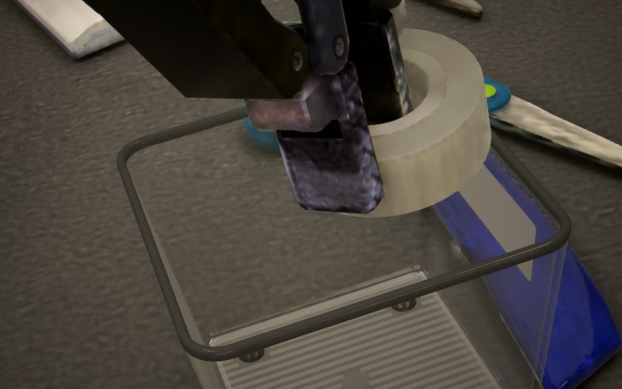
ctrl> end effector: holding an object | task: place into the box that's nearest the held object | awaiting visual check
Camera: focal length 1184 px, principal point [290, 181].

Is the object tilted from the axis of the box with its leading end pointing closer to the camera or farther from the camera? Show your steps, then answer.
Leading end at [388, 146]
10 mm back along its center line: [382, 117]
If it were straight, that would be at [385, 114]
The difference has a component of 2.2 px closer to the camera
At about 2.08 px/mm, that's 2.2 / 2.08 = 1.1 mm
Its upper end leans asin(1.1 / 10) = 6° that way, so its leading end points farther from the camera
Answer: Farther

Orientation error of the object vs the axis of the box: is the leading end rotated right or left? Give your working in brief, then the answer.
Leading end at [388, 146]
10 mm back along its center line: [382, 117]
If it were straight, that would be at [385, 114]
The difference has a component of 2.8 px left
At about 3.84 px/mm, that's 2.8 / 3.84 = 0.7 mm
Its upper end leans asin(0.7 / 10) = 4° that way, so its leading end points right
Answer: Right

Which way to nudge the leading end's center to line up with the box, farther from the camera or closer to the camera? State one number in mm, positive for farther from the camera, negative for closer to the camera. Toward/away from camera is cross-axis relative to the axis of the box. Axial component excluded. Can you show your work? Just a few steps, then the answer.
Leading end at [388, 146], box at [324, 184]
Gap along the axis ≈ 5.3 mm
Pushed straight in, it lands at [390, 162]
Its miss has a component of 12.5 px farther from the camera
Scale that way ≈ 2.16 px/mm
Offset = 12.5 / 2.16 = 5.8 mm
Answer: -5.8

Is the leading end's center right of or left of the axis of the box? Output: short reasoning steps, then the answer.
Leading end at [388, 146], box at [324, 184]
Gap along the axis ≈ 5.3 mm
Pushed straight in, it lands at [390, 162]
Its miss has a component of 68.7 px right
Scale that way ≈ 3.74 px/mm
Offset = 68.7 / 3.74 = 18.4 mm
Answer: Right

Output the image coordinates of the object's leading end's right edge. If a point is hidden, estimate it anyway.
[490, 126]

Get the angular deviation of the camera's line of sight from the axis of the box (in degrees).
54

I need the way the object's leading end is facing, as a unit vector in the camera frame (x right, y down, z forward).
[0.21, 0.73, 0.65]

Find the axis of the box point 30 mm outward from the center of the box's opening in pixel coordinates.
[308, 88]

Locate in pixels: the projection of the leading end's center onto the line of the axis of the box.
[321, 168]
